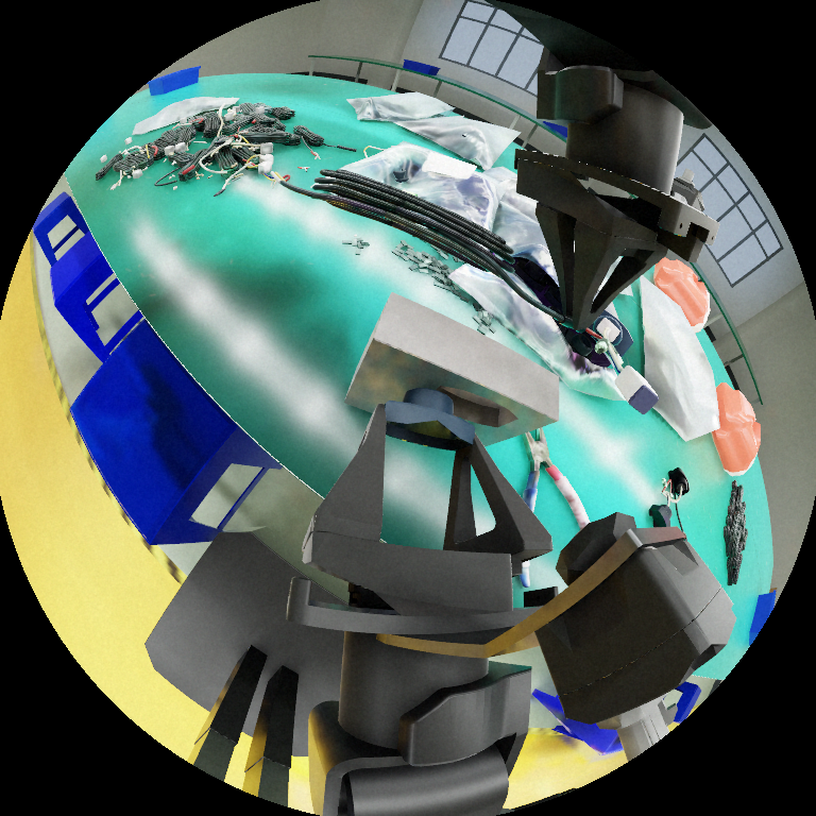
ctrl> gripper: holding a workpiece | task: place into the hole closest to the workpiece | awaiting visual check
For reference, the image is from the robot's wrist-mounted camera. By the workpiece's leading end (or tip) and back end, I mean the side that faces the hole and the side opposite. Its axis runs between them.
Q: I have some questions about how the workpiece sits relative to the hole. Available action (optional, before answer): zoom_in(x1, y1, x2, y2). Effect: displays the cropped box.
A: zoom_in(240, 250, 540, 550)
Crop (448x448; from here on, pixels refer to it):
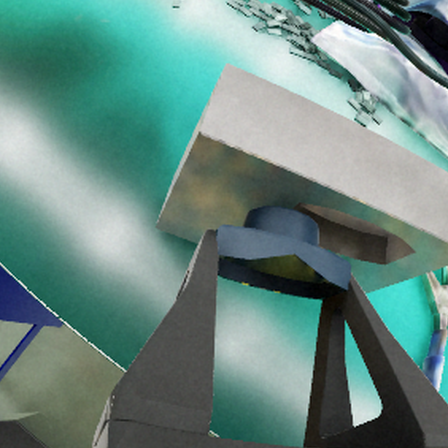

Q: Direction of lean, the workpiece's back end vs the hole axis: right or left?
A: Right

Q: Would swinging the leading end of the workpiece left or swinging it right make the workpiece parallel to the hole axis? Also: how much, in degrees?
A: Right, 4°

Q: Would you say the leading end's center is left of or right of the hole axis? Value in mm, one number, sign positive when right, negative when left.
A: -25.8

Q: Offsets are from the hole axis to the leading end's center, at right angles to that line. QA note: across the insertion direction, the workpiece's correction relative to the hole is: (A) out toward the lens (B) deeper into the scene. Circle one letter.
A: B

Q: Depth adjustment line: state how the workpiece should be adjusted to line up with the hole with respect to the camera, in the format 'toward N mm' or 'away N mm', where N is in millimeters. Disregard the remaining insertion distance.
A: away 13.7 mm

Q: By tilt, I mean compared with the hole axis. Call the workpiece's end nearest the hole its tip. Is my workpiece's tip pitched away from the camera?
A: No.

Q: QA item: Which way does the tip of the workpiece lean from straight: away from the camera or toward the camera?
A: The tip leans 2° toward the camera.
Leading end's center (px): (283, 220)
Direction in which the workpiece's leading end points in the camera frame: [0.16, -0.91, 0.37]
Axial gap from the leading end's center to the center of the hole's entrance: 4.6 mm
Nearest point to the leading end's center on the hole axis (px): (345, 247)
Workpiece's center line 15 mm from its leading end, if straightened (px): (274, 256)
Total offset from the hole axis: 29.2 mm
